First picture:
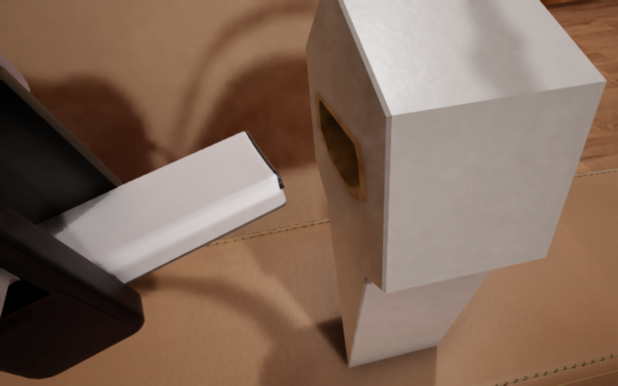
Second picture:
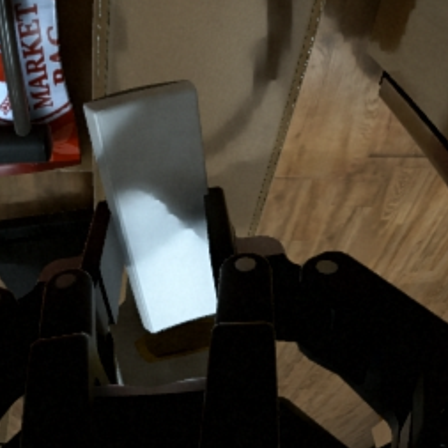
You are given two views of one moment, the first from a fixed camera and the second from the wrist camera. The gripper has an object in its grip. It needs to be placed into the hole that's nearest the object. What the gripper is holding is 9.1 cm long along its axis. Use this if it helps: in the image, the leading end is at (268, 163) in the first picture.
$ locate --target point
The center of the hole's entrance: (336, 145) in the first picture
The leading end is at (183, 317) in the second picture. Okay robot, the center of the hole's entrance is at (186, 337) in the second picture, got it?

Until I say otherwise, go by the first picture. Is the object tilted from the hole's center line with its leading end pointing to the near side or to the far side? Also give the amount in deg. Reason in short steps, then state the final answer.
If it were straight, the object would be seen about 89° from end-on
It's seen about 85° from end-on
Its rear end leans 89 - 85 = 4° to the near side, so its leading end points to the far side
Answer: Far side, 4°
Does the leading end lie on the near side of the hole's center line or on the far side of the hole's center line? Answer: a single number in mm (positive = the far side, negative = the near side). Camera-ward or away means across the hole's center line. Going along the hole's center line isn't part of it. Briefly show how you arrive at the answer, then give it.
The first picture: leading end at (268, 163), hole at (336, 145)
The second picture: leading end at (183, 317), hole at (186, 337)
Let g be the gap along the axis, d the offset away from the first picture's camera, and s the offset downward in the first picture
s ≈ 1.5 mm
In the first picture it looks 16.0 mm out along the axis: 0.98 g + 0.22 d = 16.0
In the second picture it looks 7.3 mm out along the axis: 0.5 g + 0.71 d + 0.5 s = 7.3
Solving: g = 16.9 mm, d = -2.7 mm
Answer: -2.7
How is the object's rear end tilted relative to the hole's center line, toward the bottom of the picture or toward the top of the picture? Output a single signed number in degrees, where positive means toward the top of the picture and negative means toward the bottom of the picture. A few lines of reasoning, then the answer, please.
Leading end at (268, 163)
30 mm back along its center line: (143, 223)
If it were straight, that would be at (132, 186)
The difference has a component of 37.2 px toward the bottom of the picture
At about 4.59 px/mm, that's 37.2 / 4.59 = 8.1 mm
Its rear end leans asin(8.1 / 30) = 16° that way, so its leading end points toward the top of the picture
Answer: -16
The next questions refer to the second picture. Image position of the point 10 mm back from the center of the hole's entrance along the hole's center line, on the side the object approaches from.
(189, 325)
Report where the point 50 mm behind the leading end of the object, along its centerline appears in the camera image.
(162, 214)
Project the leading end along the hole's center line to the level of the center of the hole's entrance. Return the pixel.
(179, 338)
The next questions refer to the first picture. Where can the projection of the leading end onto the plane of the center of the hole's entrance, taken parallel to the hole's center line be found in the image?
(340, 151)
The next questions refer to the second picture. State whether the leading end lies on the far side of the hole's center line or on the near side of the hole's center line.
Near side
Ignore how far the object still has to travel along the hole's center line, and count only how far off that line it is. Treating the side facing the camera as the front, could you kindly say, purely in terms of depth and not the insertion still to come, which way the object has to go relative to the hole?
Toward the back
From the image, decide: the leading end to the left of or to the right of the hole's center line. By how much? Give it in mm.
Left, 2.9 mm
